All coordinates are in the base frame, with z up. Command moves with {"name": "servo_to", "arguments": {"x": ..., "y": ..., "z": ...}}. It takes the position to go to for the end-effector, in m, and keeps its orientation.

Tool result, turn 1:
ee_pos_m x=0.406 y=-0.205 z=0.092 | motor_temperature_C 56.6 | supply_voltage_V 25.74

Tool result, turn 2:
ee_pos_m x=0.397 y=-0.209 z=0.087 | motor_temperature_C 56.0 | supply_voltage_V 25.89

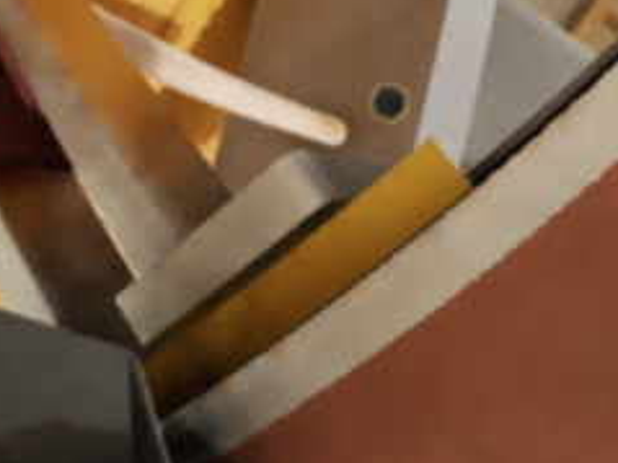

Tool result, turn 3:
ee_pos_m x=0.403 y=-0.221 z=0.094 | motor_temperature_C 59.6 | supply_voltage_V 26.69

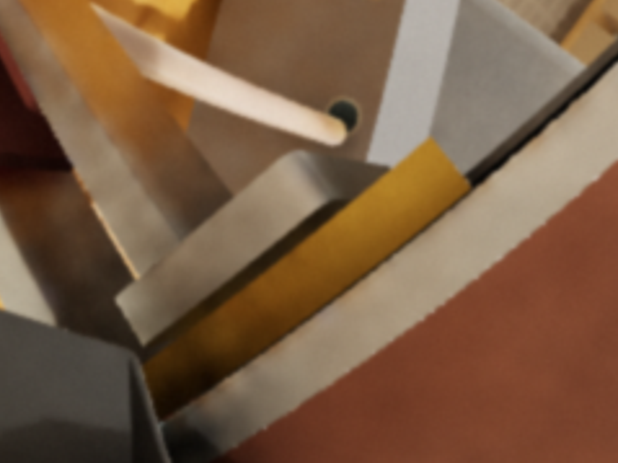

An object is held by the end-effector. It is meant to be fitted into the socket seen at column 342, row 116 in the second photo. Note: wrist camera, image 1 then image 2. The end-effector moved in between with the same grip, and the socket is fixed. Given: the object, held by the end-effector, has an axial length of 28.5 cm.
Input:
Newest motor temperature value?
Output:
59.6 C

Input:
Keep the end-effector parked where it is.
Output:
{"name": "servo_to", "arguments": {"x": 0.403, "y": -0.221, "z": 0.094}}
